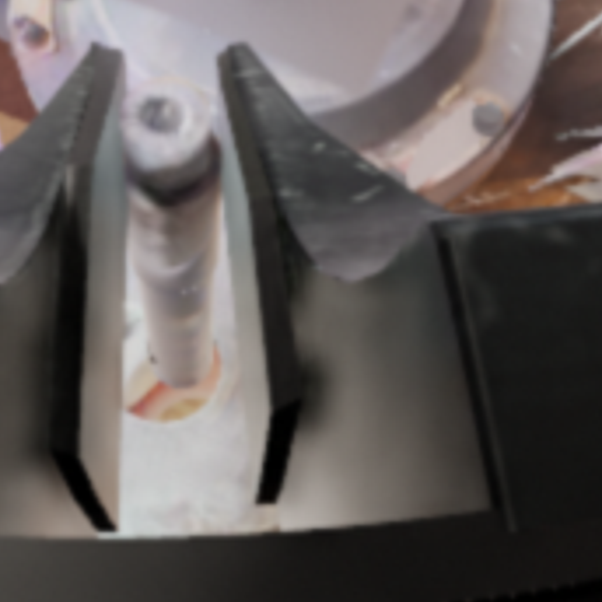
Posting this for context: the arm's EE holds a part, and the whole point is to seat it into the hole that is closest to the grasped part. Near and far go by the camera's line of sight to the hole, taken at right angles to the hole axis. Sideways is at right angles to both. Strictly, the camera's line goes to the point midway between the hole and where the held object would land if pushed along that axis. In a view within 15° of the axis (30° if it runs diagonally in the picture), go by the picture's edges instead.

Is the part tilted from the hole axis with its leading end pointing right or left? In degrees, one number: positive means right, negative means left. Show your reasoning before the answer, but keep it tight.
Leading end at (181, 360)
50 mm back along its center line: (176, 288)
If it were straight, that would be at (155, 288)
The difference has a component of 19.6 px right
At about 5.34 px/mm, that's 19.6 / 5.34 = 3.7 mm
Its top leans asin(3.7 / 50) = 4° that way, so its leading end points left
So: -4
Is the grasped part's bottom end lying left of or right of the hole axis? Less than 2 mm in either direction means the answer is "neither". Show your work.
Leading end at (181, 360), hole at (163, 366)
Gap along the axis ≈ 3.5 mm
Pushed straight in, it lands at (183, 364)
Its miss has a component of 19.3 px right
Scale that way ≈ 4.27 px/mm
Offset = 19.3 / 4.27 = 4.5 mm
So: right
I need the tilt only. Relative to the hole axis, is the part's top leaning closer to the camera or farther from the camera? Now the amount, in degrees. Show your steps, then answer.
If it were straight, the part would be seen about 17° from end-on
It's seen about 16° from end-on
Its top leans 17 - 16 = 1° closer to the camera, so its leading end points farther from the camera
So: closer, 1 degree
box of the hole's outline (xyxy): [105, 312, 222, 422]
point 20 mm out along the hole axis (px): (152, 342)
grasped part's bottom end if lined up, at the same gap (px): (161, 362)
